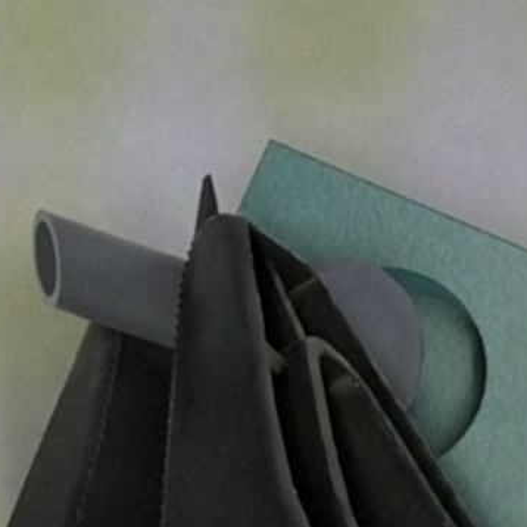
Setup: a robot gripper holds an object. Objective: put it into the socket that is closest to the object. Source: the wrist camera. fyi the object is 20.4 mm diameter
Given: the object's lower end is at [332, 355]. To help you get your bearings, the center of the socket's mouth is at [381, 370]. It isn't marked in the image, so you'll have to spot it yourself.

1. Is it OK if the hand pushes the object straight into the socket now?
Not yet. Tilt the object's tail end 16° right and 6° down in the image, pivoting on its leading end. Move the object 4 mm right and 1 mm down in the image. Then slide it straight in.
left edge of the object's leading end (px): [247, 360]
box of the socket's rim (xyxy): [279, 267, 487, 474]
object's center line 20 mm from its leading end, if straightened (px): [294, 344]
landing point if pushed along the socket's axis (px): [346, 360]
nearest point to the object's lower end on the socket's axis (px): [369, 367]
